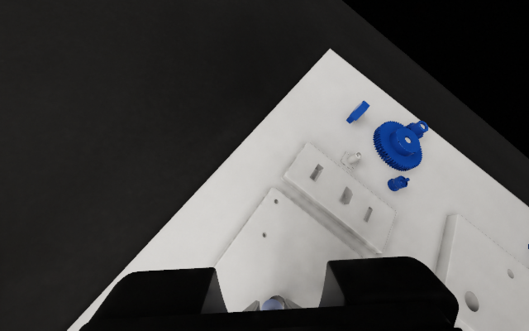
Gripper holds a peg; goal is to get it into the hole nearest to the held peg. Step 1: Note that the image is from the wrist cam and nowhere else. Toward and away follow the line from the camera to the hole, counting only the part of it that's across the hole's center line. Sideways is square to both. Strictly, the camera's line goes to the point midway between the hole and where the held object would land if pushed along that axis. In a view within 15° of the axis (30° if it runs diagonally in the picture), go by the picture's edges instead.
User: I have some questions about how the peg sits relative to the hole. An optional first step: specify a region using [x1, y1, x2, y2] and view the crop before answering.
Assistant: [220, 231, 320, 331]
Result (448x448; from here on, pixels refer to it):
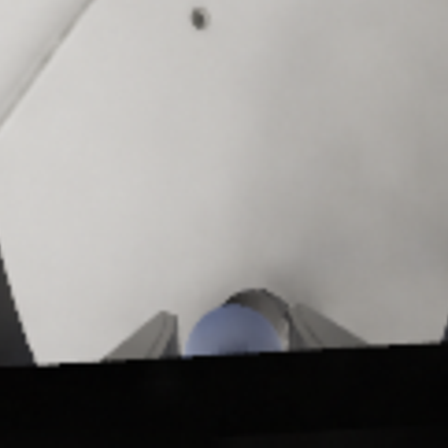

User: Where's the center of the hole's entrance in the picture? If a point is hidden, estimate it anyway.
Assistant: (254, 350)

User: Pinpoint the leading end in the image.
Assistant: (233, 361)

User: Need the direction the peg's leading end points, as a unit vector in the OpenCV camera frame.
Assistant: [0.01, 0.35, 0.94]

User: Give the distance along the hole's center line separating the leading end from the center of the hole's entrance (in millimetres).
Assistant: 4 mm

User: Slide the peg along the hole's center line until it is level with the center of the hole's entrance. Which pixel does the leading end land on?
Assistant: (224, 357)

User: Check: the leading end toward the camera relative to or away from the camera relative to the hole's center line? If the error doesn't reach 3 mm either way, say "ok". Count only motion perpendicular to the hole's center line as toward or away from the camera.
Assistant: Toward

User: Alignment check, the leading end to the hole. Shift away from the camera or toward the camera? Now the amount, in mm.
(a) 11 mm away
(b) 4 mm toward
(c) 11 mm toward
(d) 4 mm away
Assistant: d

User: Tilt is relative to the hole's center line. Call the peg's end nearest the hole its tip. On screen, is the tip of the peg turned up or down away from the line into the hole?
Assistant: up

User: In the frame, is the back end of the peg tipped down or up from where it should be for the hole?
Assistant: down

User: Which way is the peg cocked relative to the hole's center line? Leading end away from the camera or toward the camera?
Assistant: Away

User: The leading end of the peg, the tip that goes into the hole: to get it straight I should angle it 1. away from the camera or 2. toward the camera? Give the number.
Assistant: 2
